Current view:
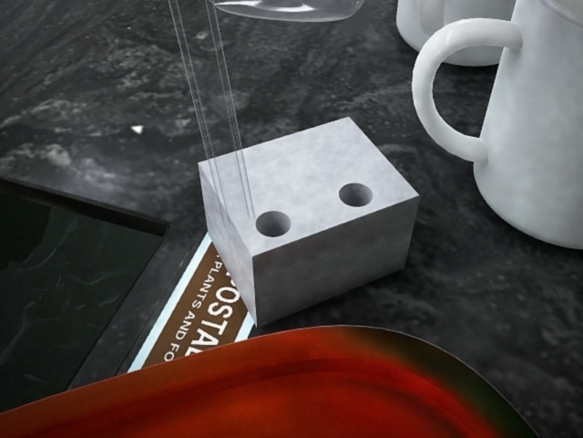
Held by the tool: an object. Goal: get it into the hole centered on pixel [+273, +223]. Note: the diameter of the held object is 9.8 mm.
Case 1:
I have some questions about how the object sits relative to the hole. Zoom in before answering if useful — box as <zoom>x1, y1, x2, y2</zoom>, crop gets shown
<zoom>110, 90, 300, 280</zoom>
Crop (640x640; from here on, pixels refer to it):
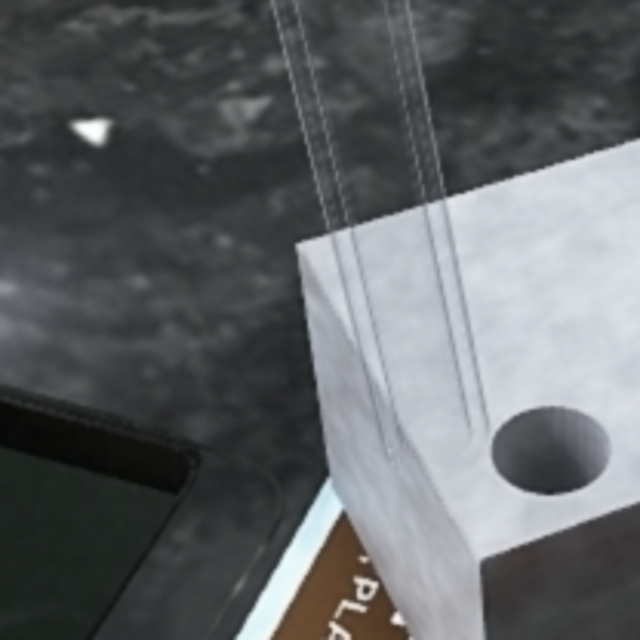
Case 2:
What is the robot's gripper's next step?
Swing the object's top 5 degrees right, pivoting on its leading end. Move the object 1.0 cm right and 0.2 cm away from the camera. Then guide it straight in.
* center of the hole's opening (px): [551, 449]
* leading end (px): [436, 438]
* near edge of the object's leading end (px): [437, 478]
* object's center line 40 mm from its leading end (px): [356, 75]
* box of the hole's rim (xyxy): [490, 406, 611, 495]
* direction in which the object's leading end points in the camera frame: [0.09, 0.70, 0.71]
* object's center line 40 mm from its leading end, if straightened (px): [405, 81]
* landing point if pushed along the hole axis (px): [439, 470]
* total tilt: 6 degrees
